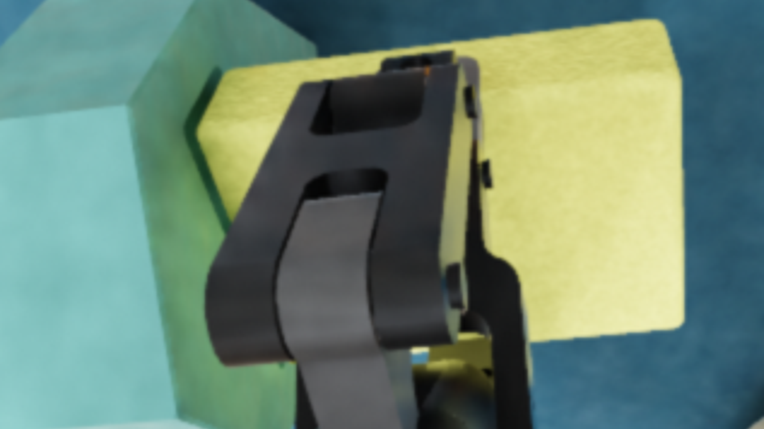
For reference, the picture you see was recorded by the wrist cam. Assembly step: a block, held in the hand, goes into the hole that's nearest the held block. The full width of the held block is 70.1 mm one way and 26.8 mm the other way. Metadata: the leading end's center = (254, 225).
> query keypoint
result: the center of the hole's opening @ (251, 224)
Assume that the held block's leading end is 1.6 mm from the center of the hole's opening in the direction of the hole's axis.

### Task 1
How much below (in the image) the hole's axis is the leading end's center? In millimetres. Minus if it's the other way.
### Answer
0.3
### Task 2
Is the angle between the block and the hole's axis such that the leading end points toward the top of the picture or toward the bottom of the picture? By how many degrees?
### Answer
0°
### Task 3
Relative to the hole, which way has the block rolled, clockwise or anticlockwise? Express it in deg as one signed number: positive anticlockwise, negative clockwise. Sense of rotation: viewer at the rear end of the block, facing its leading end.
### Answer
0
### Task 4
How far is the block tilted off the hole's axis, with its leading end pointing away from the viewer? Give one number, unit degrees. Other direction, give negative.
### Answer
-1
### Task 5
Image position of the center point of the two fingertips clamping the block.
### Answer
(454, 205)
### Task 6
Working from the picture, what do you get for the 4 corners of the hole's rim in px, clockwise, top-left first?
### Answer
(217, 60), (303, 295), (282, 374), (180, 128)
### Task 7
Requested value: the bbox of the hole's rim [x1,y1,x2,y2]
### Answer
[180, 60, 303, 374]
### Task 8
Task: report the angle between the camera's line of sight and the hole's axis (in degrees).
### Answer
70
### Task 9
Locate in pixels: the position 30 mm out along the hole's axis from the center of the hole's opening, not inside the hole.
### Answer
(375, 211)
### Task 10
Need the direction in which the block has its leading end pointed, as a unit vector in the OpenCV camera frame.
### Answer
[-0.99, 0.10, 0.07]
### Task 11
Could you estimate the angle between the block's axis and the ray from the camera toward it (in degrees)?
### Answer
70
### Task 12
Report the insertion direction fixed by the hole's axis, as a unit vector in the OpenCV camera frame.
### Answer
[-0.99, 0.10, 0.09]
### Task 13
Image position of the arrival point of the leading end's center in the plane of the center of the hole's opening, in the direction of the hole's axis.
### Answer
(247, 226)
